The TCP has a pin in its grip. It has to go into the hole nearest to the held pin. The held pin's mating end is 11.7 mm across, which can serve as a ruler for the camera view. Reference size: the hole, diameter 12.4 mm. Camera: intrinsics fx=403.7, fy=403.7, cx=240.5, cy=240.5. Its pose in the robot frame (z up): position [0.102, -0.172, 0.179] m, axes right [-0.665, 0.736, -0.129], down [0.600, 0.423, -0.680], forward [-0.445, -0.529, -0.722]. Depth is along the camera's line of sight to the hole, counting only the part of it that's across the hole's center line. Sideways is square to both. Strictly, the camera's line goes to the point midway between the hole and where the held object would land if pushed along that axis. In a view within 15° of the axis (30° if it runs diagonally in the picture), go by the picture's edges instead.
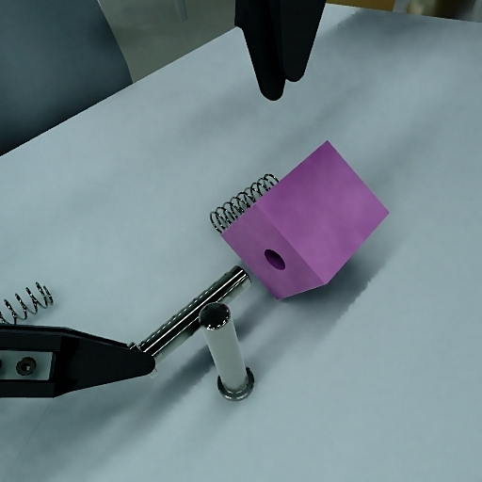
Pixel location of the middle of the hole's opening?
(274, 259)

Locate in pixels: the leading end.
(243, 274)

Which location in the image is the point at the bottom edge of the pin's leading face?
(252, 284)

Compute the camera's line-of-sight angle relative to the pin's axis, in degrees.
71.9°

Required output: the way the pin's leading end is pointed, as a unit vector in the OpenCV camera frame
[0.73, -0.58, 0.36]

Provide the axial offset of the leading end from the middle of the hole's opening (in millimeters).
15.6 mm

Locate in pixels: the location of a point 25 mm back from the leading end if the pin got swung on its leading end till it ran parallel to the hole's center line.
(205, 311)

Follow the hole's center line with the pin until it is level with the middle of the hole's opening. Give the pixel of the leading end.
(265, 253)

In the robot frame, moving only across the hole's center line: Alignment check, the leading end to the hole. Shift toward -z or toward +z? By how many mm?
-z, 0.7 mm

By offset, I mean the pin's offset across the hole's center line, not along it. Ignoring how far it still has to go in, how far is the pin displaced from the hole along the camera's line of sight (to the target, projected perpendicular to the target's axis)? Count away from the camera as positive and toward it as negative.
+2.3 mm

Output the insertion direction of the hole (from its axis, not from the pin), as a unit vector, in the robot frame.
[-1.00, 0.00, 0.00]

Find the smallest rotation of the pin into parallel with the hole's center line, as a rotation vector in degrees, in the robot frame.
[0, -3, 6]

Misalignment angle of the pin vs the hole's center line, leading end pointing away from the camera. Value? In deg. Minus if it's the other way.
-5.3

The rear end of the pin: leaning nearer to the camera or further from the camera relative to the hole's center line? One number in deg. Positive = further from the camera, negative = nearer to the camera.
+5.3

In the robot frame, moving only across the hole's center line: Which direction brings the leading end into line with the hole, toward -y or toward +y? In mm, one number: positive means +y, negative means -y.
+5.6
